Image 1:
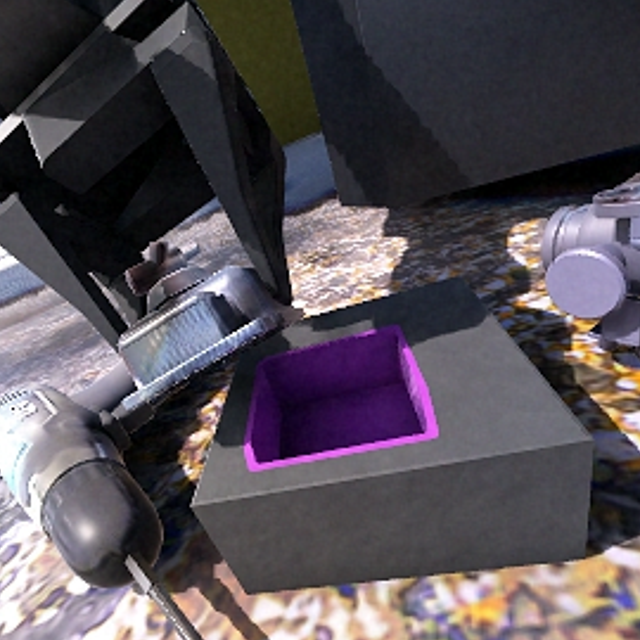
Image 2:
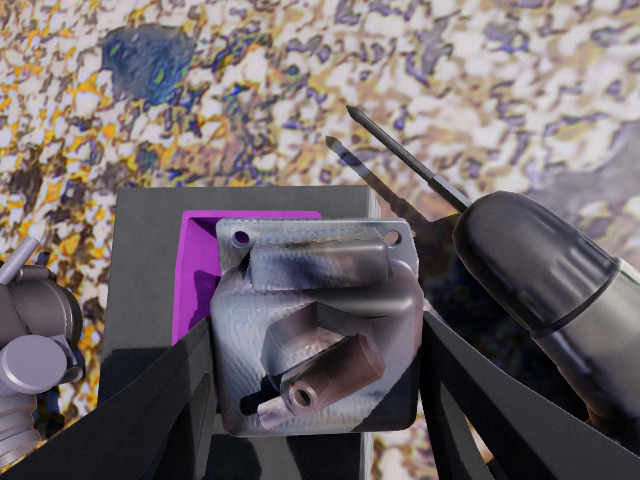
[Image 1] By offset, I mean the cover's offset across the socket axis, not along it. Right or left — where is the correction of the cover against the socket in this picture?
Right
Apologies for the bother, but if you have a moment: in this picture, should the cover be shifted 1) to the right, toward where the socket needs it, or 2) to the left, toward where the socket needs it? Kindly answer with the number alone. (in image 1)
1
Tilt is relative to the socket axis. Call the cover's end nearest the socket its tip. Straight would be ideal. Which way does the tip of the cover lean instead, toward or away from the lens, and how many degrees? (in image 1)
Toward the lens, 25°
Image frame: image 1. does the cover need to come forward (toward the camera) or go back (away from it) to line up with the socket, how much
forward, 10.4 mm
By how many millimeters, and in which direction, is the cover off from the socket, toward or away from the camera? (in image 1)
10.4 mm away from the camera
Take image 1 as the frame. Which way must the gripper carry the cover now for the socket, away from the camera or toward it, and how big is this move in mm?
Toward the camera, 10.4 mm.
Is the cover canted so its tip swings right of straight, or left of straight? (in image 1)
Right
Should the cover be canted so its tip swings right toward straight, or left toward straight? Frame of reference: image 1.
Left
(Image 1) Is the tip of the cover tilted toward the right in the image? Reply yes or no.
yes
